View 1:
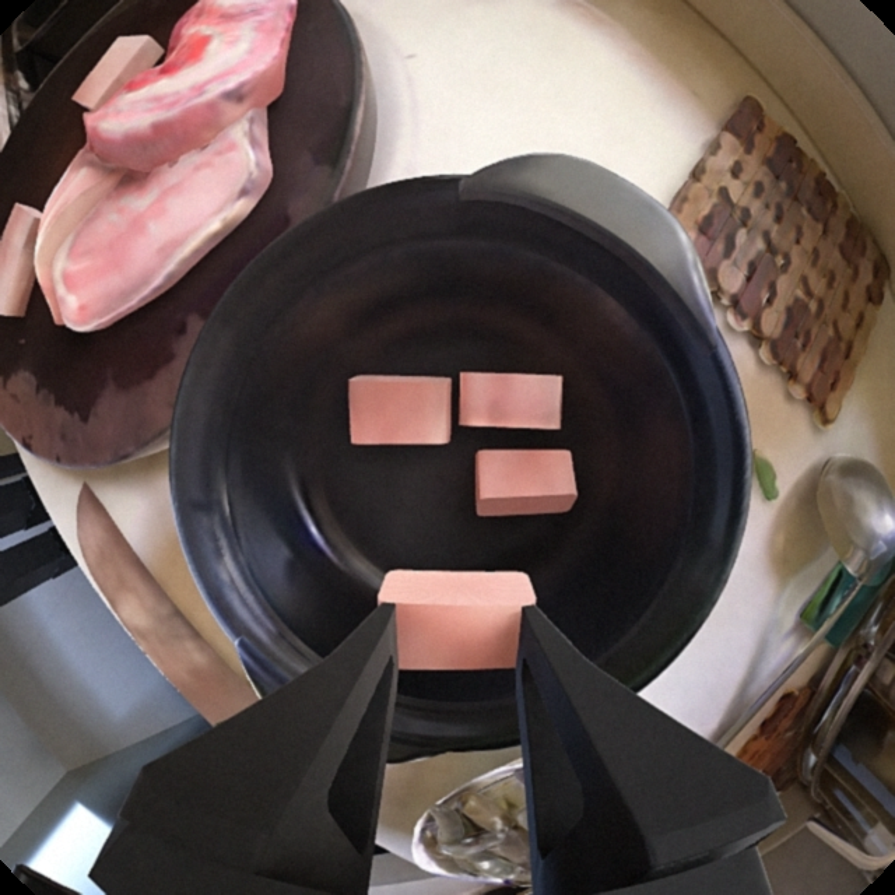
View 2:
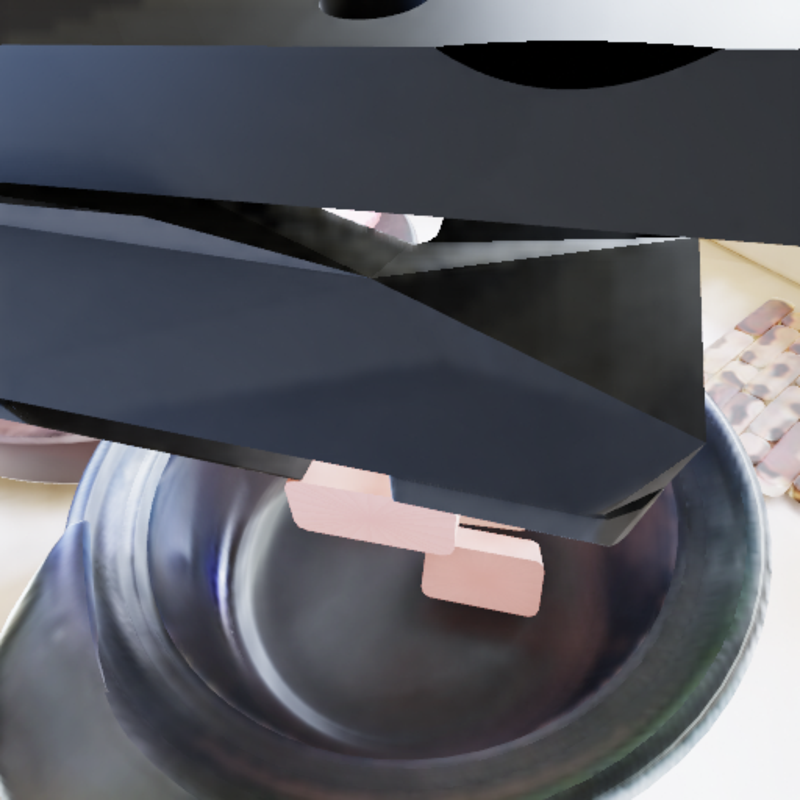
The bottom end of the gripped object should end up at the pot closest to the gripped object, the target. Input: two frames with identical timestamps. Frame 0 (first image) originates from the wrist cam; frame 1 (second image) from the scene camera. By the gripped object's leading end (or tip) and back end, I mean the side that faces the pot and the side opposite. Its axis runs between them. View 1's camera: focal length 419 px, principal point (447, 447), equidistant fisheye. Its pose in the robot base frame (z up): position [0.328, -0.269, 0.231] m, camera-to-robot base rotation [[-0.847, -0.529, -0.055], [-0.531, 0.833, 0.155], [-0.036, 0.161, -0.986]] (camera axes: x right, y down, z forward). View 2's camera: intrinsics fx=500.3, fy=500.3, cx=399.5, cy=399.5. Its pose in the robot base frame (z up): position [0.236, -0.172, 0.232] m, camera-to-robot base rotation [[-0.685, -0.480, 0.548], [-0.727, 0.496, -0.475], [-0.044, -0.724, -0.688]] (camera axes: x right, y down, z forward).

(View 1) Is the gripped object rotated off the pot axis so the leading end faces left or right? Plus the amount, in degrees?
0°

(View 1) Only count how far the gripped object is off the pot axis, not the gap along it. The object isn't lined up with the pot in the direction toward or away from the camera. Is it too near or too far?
Too far

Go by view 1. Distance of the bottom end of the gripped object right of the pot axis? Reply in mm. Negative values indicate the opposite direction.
+4

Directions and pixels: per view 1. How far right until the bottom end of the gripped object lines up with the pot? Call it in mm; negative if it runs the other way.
-4
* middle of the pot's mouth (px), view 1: (448, 511)
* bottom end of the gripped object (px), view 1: (457, 602)
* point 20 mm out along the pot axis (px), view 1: (445, 539)
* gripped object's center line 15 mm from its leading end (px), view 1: (456, 630)
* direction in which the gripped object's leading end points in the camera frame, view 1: [0.03, -0.14, 0.99]
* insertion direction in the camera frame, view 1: [0.04, -0.16, 0.99]
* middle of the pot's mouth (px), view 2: (401, 431)
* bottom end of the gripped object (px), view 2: (383, 508)
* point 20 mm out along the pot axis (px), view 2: (398, 380)
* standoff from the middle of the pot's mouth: 1 mm
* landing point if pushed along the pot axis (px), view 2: (383, 510)
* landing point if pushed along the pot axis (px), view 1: (457, 601)

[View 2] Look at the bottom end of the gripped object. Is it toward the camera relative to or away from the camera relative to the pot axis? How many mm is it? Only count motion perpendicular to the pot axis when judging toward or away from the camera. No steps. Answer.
toward, 27 mm
